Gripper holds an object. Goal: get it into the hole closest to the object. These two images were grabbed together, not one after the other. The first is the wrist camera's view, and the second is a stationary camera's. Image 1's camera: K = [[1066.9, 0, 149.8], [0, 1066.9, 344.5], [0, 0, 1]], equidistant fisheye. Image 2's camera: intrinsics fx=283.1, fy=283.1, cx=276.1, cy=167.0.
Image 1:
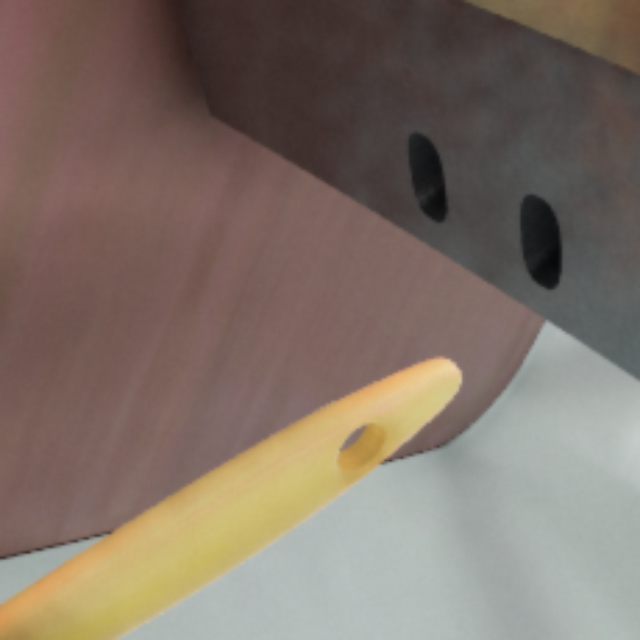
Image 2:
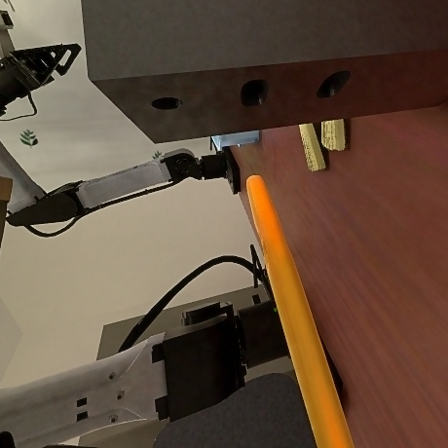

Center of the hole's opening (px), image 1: (540, 243)
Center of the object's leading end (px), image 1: (457, 369)
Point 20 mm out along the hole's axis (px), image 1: (444, 320)
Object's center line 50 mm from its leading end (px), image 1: (136, 574)
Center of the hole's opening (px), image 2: (254, 94)
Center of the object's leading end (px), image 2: (252, 175)
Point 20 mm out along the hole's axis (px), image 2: (267, 164)
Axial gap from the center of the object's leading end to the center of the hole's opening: 23 mm
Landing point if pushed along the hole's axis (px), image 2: (237, 89)
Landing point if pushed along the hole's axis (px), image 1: (565, 278)
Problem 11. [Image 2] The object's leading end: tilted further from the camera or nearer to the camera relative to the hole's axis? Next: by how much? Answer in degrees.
0°
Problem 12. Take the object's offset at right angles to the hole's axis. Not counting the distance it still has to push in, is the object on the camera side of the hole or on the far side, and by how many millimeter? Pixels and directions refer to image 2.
On the camera side, 5 mm.
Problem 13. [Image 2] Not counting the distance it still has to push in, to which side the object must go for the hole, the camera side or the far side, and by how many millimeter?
To the far side, 5 mm.
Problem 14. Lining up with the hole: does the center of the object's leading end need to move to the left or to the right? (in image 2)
Right
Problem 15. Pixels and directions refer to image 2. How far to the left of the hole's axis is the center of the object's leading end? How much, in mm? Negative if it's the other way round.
4
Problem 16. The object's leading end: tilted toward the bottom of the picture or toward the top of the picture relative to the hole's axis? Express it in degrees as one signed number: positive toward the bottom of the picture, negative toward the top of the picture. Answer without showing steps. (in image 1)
5
